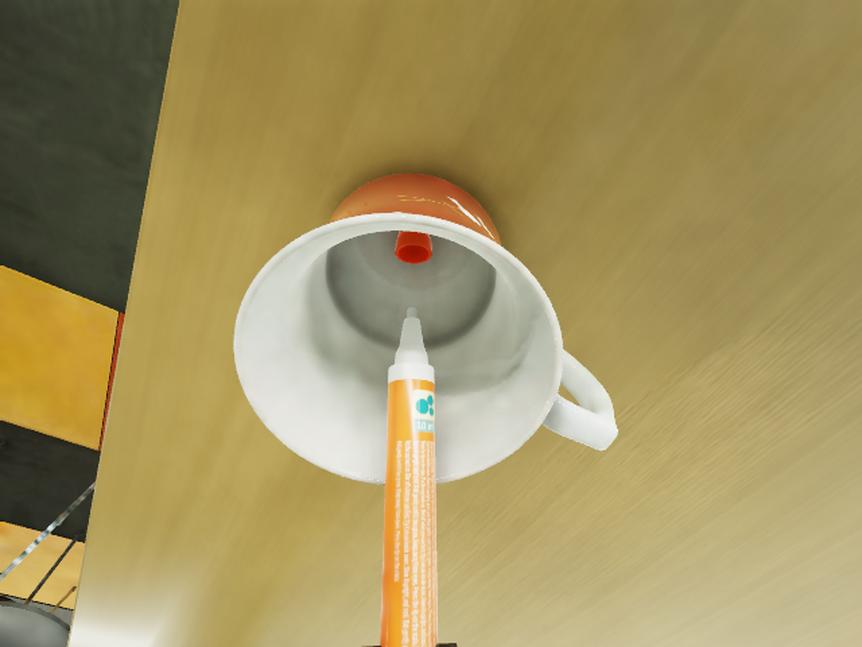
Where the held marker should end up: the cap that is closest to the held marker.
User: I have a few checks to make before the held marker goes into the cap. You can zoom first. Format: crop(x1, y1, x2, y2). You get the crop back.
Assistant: crop(350, 210, 530, 390)
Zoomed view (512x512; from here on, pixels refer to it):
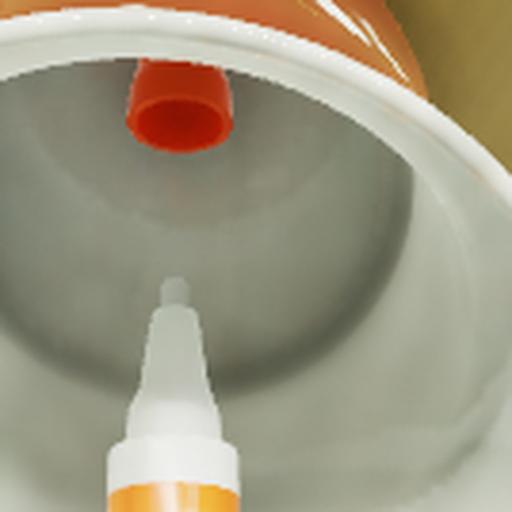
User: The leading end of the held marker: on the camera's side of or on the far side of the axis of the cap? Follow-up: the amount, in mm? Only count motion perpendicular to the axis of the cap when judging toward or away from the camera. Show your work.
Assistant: Leading end at [175, 280], cap at [180, 124]
Gap along the axis ≈ 23.5 mm
Pushed straight in, it lands at [177, 133]
Its miss has a component of 8.9 px away from the camera
Scale that way ≈ 3.75 px/mm
Offset = 8.9 / 3.75 = 2.4 mm
So: Far side, 2.4 mm
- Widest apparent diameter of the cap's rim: 88 px
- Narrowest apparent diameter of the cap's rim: 48 px
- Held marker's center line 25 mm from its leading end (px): [173, 456]
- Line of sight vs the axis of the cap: 58°
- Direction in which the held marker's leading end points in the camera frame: [-0.01, -0.92, 0.40]
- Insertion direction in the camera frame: [0.00, -0.93, 0.37]
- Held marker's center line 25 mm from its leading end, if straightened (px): [171, 458]
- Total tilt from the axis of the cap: 2°
